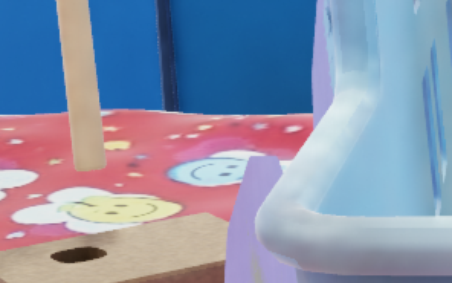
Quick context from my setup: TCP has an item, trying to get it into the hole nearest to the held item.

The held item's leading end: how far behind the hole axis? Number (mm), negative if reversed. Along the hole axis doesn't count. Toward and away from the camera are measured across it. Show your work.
Bottom at (90, 170), hole at (78, 254)
Gap along the axis ≈ 11.4 mm
Pushed straight in, it lands at (96, 242)
Its miss has a component of 10.6 px away from the viewer
Scale that way ≈ 1.7 px/mm
Offset = 10.6 / 1.7 = 6.2 mm
Answer: 6.2

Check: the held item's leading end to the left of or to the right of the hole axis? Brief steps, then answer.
Bottom at (90, 170), hole at (78, 254)
Gap along the axis ≈ 11.4 mm
Pushed straight in, it lands at (96, 242)
Its miss has a component of 18.7 px to the right
Scale that way ≈ 6.53 px/mm
Offset = 18.7 / 6.53 = 2.9 mm
Answer: Right

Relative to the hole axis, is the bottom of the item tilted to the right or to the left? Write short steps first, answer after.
Bottom at (90, 170)
20 mm back along its center line: (76, 42)
If it were straight, that would be at (81, 42)
The difference has a component of 4.2 px to the left
At about 6.48 px/mm, that's 4.2 / 6.48 = 0.6 mm
Its top leans asin(0.6 / 20) = 2° that way, so its bottom points to the right
Answer: Right

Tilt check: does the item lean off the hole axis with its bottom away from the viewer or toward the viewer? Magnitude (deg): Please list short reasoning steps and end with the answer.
If it were straight, the item would be seen about 78° from end-on
It's seen about 90° from end-on
Its top leans 90 - 78 = 12° away from the viewer, so its bottom points toward the viewer
Answer: 12° toward

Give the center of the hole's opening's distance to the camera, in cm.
25.1 cm

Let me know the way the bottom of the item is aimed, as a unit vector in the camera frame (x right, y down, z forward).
[0.12, 0.99, -0.11]
